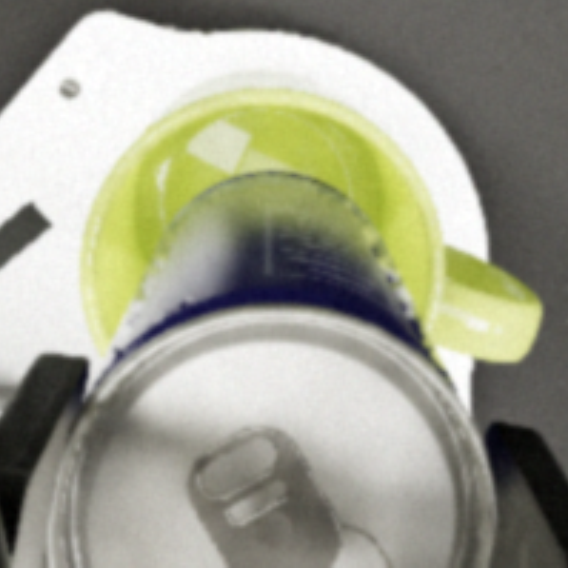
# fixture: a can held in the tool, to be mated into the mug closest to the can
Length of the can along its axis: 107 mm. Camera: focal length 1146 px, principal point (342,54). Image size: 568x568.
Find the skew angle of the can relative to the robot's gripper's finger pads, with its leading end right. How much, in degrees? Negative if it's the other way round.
0
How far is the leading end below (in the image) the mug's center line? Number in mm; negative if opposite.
-3.8
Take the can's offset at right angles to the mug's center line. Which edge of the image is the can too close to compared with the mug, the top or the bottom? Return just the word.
top
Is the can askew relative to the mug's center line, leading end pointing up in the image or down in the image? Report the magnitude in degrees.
0°
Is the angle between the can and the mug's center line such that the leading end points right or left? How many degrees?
1° right
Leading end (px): (271,292)
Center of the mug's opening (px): (264,272)
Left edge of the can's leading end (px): (147,294)
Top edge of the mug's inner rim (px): (264,102)
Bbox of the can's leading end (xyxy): [147, 170, 393, 413]
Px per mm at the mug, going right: 4.3
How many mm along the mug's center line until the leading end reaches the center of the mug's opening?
Unclear from nearly end-on: probably 21 to 50 mm. A side view would help.
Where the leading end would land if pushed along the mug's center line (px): (267,255)
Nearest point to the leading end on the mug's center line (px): (268,311)
